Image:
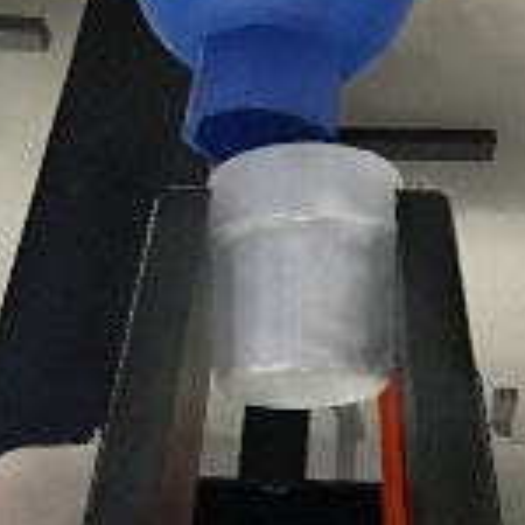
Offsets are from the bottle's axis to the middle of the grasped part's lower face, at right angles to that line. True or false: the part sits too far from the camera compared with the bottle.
True
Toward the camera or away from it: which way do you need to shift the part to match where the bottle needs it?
Toward
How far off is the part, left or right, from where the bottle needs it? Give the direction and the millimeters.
6 mm right
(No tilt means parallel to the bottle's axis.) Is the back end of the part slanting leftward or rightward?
It slants rightward.
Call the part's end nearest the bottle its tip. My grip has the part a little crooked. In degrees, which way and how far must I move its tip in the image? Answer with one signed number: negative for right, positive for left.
-3°
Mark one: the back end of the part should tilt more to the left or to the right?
left
